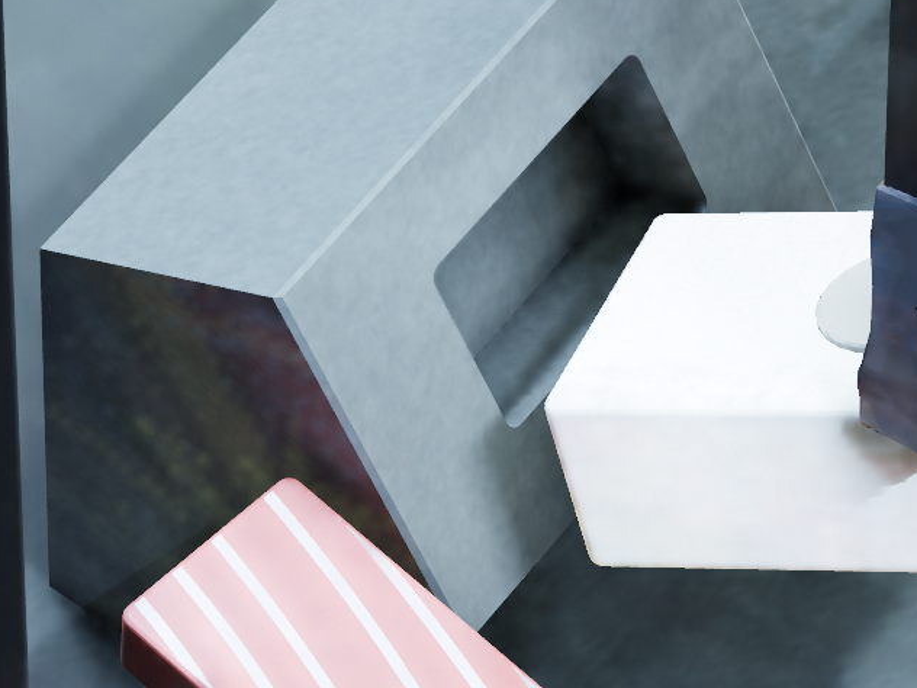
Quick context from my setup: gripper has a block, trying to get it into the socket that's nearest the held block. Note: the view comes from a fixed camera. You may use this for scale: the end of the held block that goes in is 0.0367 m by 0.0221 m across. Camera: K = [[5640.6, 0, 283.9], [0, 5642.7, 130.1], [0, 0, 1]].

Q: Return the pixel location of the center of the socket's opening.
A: (573, 240)

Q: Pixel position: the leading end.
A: (621, 387)

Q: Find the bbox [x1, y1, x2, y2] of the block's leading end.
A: [536, 208, 700, 571]

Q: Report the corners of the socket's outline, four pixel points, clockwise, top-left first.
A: (633, 48), (710, 207), (512, 433), (429, 274)

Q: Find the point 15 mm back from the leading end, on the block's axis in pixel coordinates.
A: (749, 388)

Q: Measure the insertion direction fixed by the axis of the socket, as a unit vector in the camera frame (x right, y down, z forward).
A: [-0.69, -0.12, 0.72]

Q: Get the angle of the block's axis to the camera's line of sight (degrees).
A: 66

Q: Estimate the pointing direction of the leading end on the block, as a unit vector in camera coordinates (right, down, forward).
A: [-0.88, 0.02, 0.47]

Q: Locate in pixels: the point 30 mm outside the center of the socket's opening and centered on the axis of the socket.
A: (779, 279)

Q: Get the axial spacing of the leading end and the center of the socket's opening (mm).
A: 10.4

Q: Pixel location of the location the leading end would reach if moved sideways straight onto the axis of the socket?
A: (642, 253)

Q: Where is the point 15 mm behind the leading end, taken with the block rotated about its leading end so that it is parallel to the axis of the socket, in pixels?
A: (724, 409)

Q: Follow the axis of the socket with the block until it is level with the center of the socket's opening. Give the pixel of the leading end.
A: (552, 372)

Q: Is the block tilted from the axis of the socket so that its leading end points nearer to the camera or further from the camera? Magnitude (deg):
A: 17° nearer

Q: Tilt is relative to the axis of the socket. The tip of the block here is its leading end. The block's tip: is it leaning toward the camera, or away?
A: toward

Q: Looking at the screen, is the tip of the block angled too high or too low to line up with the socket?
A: Too low

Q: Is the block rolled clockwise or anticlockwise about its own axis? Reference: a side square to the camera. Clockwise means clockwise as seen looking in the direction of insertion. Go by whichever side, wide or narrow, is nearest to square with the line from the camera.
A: anticlockwise

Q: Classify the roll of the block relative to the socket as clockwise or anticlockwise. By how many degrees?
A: 8° clockwise

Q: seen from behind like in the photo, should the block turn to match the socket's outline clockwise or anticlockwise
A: anticlockwise
